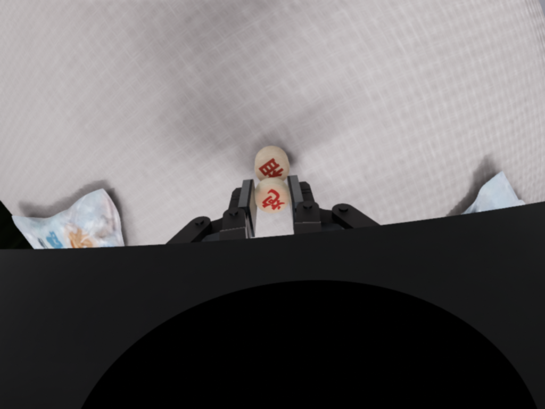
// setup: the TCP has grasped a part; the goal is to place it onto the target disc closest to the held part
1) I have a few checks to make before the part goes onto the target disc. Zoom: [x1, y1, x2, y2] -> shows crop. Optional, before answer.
[210, 140, 320, 250]
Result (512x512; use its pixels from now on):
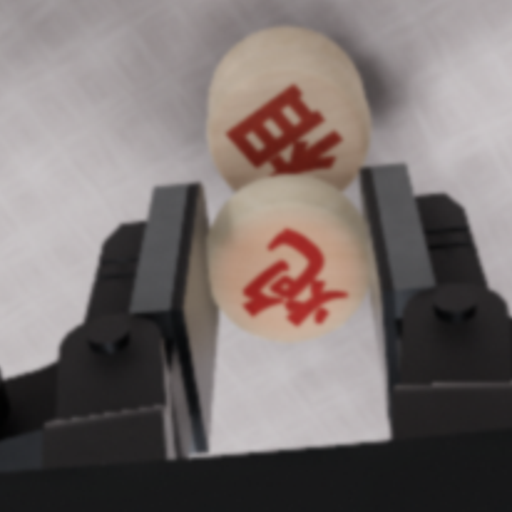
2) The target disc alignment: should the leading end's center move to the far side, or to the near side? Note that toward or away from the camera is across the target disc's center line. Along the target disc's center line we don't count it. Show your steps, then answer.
Leading end at (288, 241), target disc at (287, 144)
Gap along the axis ≈ 3.2 mm
Pushed straight on, it lands at (289, 230)
Its miss has a component of 85.9 px to the far side
Scale that way ≈ 6.0 px/mm
Offset = 85.9 / 6.0 = 14.3 mm
So: near side
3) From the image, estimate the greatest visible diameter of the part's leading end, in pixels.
157 px
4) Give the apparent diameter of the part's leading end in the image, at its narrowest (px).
136 px
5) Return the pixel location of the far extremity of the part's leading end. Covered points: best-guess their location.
(281, 307)
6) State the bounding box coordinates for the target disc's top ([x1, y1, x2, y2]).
[209, 71, 366, 214]
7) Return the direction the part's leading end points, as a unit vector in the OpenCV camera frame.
[-0.02, -0.53, 0.85]
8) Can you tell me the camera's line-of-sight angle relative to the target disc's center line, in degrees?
25 degrees
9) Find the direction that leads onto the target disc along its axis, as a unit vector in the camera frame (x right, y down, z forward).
[0.05, -0.52, 0.85]
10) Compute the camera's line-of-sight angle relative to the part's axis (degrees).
29 degrees
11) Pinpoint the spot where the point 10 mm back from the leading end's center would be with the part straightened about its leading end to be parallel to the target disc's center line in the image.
(285, 275)
